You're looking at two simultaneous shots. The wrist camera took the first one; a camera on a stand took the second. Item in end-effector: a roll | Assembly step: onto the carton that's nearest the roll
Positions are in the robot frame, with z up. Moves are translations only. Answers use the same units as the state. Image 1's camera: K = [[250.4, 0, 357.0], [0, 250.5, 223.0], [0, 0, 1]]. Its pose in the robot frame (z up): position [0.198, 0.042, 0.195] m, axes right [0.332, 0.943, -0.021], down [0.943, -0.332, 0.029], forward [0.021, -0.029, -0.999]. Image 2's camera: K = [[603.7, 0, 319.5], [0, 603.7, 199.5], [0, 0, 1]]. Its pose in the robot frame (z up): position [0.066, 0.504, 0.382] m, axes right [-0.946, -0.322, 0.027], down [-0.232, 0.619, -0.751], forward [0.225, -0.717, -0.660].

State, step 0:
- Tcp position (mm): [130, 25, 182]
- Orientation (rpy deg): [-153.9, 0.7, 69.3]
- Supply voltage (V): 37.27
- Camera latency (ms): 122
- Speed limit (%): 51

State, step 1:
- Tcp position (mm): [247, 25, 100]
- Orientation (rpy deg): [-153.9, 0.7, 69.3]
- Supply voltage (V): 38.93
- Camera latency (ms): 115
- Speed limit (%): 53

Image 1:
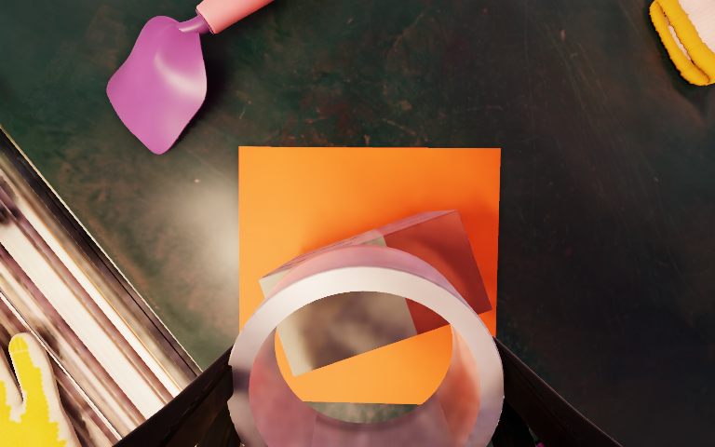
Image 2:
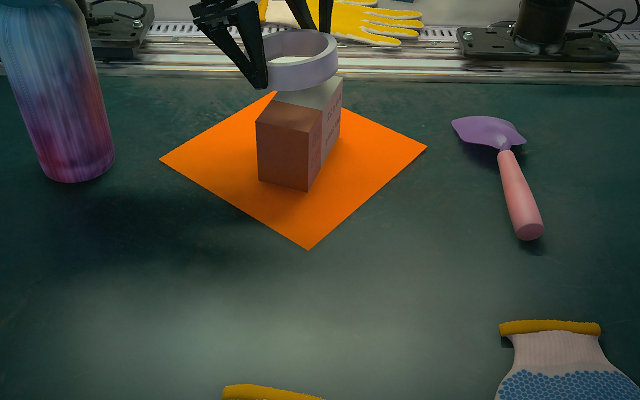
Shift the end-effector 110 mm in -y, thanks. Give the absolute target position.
[247, -85, 100]

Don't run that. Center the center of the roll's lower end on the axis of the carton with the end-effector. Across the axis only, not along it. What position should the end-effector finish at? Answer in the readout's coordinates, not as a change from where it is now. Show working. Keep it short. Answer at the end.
Now at [247, 25, 100]
Move by [-12, 10, 0]
x: 247 - 12 = 235
y: 25 + 10 = 35
z: 100 + 0 = 100
Final answer: [235, 35, 100]
